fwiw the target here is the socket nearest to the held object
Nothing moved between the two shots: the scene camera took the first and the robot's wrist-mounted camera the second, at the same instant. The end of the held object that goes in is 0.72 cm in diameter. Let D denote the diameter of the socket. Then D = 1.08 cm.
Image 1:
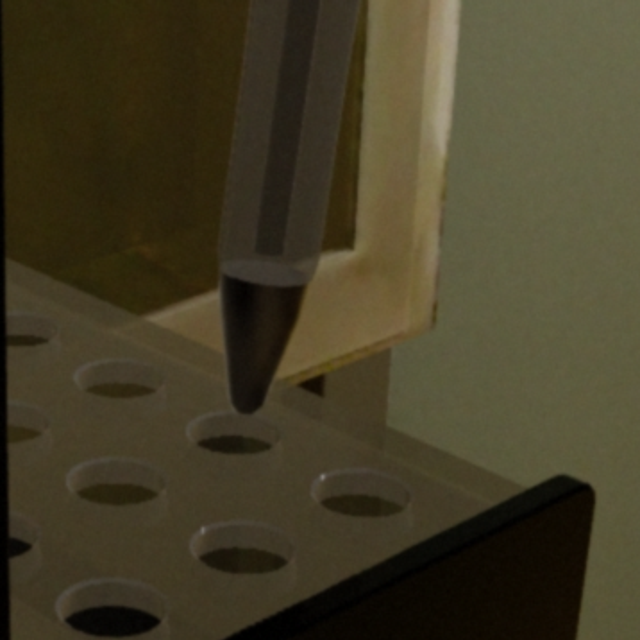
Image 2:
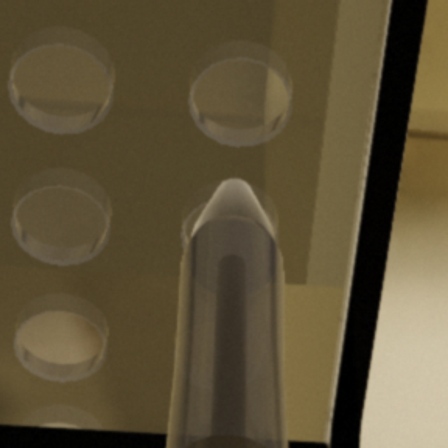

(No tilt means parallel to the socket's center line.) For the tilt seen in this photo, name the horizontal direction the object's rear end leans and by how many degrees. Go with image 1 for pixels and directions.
Right, 6°
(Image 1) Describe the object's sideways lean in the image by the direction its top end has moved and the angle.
Right, 6°
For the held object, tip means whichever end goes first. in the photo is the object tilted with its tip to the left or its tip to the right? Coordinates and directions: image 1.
left
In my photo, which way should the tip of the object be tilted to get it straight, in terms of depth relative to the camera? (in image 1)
Away from the camera
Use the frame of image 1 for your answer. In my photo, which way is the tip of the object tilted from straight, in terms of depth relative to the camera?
Toward the camera
